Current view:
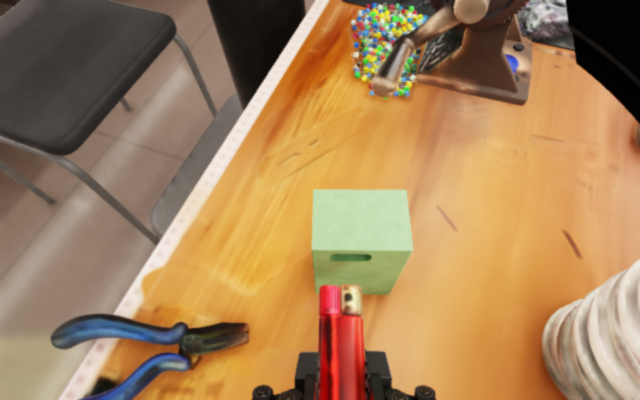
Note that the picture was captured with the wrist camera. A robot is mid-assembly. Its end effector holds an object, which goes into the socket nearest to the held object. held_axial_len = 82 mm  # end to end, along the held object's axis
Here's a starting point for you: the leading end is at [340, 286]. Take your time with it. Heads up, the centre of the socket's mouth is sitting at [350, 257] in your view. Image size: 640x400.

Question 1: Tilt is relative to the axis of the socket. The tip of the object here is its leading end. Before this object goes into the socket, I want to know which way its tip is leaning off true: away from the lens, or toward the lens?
Away from the lens

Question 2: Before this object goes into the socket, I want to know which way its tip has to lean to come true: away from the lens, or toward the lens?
Toward the lens

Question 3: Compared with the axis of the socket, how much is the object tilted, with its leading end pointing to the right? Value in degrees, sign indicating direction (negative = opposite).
-0.2

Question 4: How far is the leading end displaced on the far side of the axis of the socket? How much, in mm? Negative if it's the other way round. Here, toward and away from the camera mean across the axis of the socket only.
-2
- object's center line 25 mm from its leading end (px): [340, 337]
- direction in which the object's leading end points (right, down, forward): [0.02, -0.82, 0.58]
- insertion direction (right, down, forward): [0.01, -0.87, 0.50]
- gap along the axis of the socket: 16 mm
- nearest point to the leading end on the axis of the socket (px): [351, 287]
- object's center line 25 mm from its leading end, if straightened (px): [340, 338]
